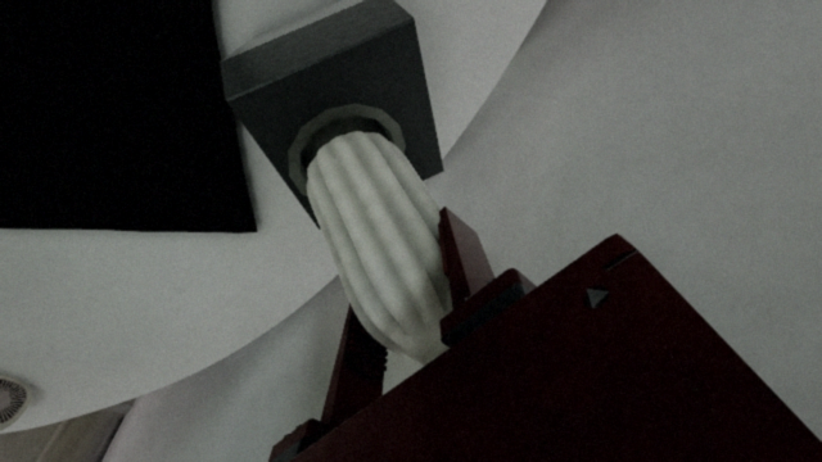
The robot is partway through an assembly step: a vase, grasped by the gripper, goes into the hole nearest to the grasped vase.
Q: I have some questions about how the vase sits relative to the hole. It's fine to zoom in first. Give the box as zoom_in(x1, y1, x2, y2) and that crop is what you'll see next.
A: zoom_in(170, 30, 530, 390)
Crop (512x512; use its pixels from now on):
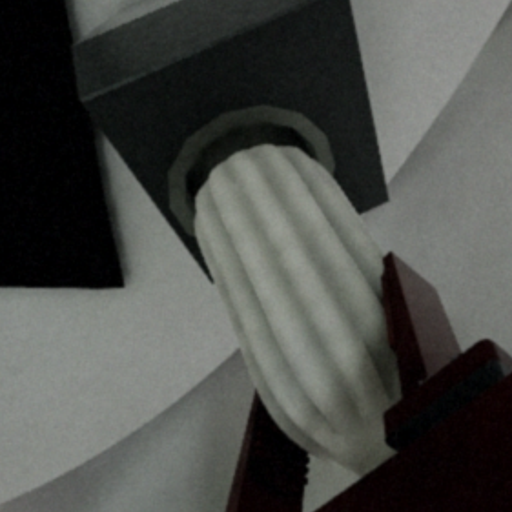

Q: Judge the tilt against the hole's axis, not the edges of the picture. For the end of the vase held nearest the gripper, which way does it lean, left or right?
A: right

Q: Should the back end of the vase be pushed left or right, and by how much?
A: Left, 2.0°

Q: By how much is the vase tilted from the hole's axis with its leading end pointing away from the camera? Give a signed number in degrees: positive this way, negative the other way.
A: -9.4

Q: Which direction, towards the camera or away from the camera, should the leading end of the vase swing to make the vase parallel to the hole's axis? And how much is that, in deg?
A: Away, 9.4°

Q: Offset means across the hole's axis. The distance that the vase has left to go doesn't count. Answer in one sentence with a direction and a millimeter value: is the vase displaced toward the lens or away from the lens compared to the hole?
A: It is displaced 4.6 mm toward the lens.

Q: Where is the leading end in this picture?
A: (254, 188)

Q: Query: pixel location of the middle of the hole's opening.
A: (255, 185)

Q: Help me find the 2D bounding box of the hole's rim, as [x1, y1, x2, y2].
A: [185, 122, 320, 238]

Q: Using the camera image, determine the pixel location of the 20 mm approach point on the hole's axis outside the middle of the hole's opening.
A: (269, 214)

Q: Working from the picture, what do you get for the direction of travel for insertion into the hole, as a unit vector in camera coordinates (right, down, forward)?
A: [-0.39, -0.70, 0.60]

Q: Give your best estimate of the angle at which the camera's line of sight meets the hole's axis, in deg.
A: 38.5°

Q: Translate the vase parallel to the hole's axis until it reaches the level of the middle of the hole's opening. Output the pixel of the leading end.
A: (249, 178)

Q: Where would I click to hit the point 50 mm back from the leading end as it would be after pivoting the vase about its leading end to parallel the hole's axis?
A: (293, 270)
